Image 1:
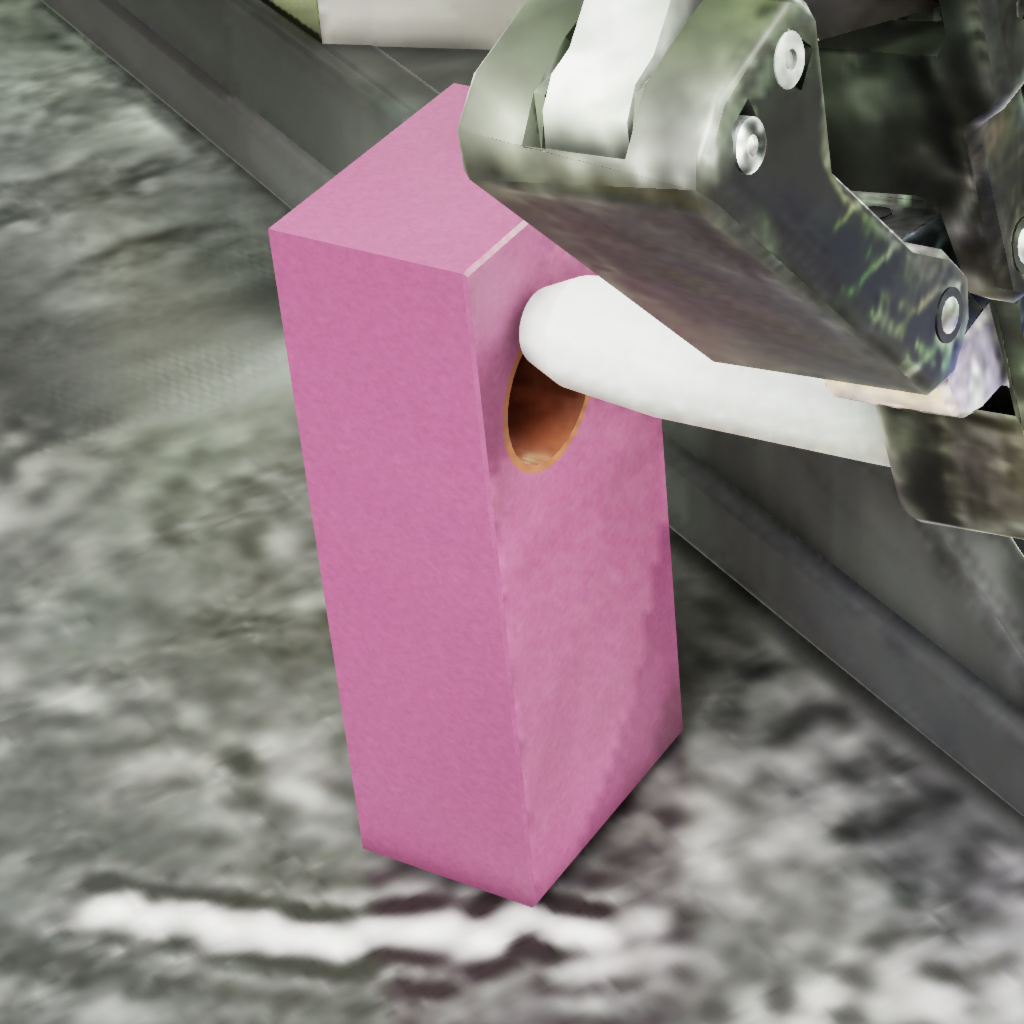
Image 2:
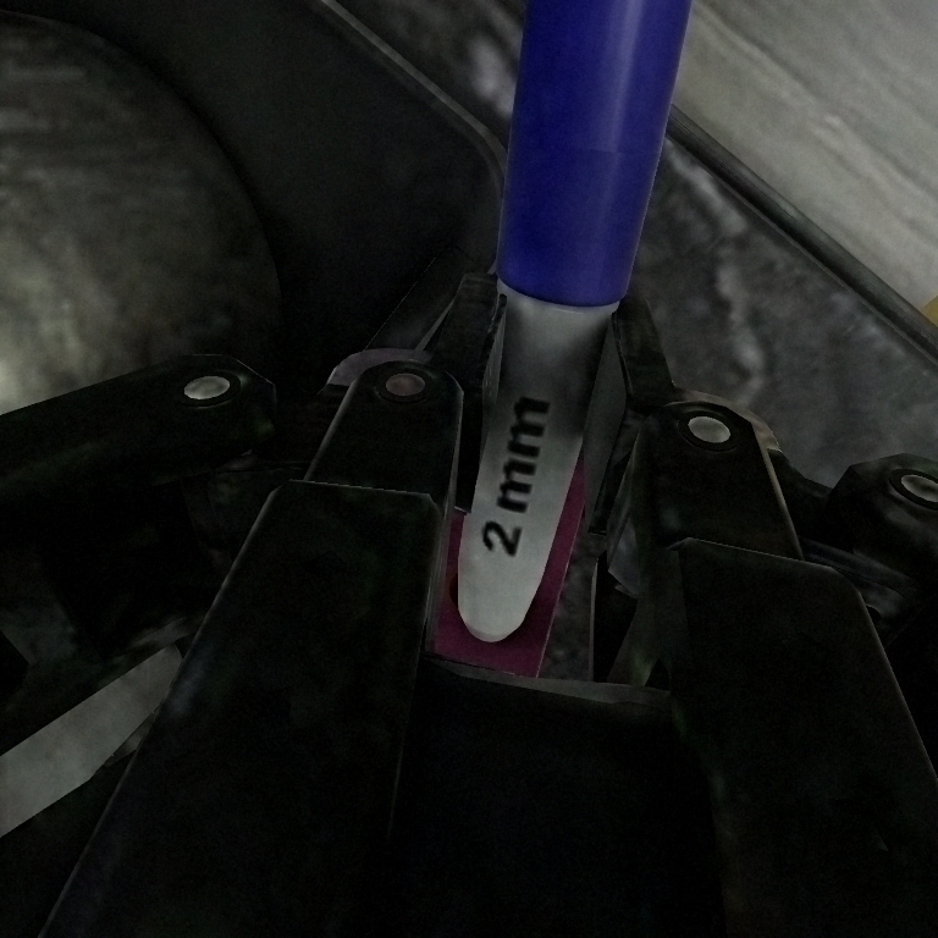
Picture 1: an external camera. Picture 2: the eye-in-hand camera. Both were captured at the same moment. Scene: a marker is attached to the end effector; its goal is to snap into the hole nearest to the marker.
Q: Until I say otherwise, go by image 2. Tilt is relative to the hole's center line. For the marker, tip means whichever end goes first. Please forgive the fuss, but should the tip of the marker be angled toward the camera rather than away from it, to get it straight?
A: Yes
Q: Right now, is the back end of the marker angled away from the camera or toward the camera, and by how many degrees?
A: Toward the camera, 5 degrees
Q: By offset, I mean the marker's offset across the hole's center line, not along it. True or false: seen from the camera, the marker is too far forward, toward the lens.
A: True
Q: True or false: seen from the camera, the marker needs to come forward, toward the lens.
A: False
